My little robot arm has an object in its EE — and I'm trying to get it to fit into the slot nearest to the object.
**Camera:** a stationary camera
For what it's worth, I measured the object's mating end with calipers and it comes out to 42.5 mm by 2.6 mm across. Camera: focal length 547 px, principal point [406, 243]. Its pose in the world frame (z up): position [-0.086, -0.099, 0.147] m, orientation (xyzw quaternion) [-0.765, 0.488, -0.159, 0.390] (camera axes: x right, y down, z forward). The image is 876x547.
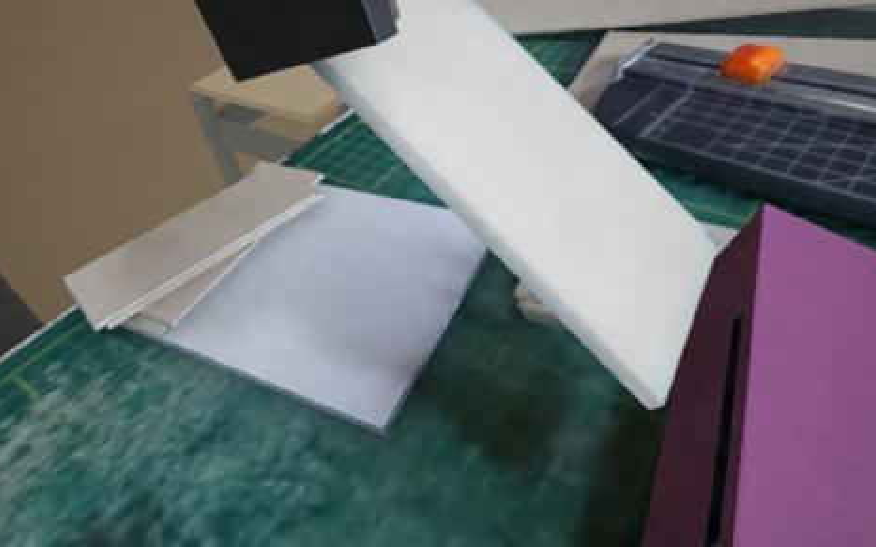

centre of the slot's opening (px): [727, 413]
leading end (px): [692, 316]
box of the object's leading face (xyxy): [657, 246, 717, 412]
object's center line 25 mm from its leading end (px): [579, 202]
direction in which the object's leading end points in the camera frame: [0.70, 0.71, -0.01]
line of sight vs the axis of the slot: 68°
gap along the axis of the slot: 11.6 mm
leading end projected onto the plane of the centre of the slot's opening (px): [767, 352]
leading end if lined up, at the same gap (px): [655, 375]
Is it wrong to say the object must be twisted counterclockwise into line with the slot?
Yes
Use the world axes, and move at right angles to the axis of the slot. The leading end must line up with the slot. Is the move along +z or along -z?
-z
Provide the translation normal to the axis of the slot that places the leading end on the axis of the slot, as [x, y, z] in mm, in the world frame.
[-6.8, 3.0, -8.5]
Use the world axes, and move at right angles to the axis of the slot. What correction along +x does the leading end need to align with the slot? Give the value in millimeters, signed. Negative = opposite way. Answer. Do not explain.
-6.8
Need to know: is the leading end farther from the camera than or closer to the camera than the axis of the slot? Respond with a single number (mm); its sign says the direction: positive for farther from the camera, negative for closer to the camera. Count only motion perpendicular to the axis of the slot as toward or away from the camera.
-2.0
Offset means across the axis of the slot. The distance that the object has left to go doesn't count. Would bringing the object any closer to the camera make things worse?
Yes
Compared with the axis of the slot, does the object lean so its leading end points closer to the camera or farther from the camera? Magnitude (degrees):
10° farther
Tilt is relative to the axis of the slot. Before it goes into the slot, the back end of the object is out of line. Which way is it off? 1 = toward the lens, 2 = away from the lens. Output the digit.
1
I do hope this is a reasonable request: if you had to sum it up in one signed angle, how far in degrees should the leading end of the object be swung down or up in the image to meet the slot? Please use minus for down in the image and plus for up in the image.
+18°
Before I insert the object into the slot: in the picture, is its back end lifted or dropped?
Lifted
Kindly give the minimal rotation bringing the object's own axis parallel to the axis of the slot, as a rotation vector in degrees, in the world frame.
[-20, -2, 6]
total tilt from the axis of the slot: 21°
